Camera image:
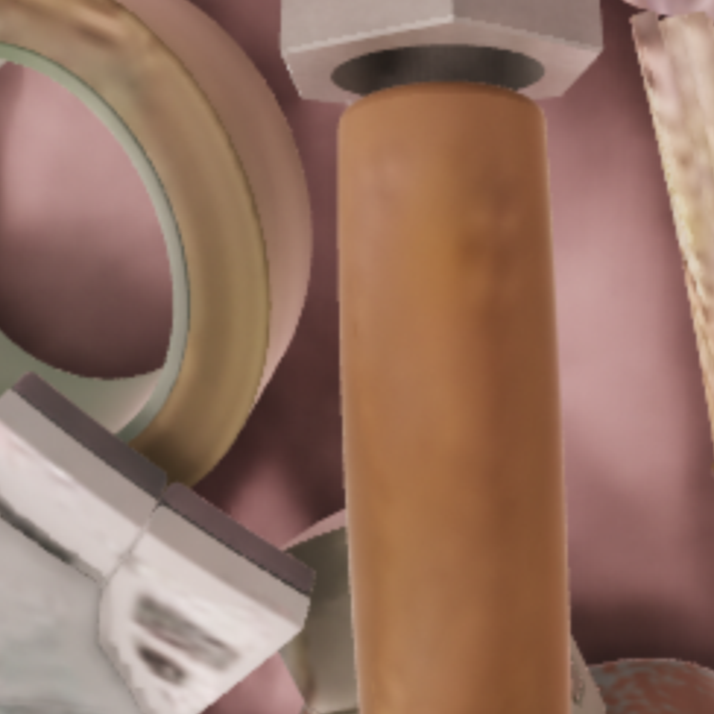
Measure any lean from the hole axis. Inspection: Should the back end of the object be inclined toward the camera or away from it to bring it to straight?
The back end should be inclined 6° away from the camera.
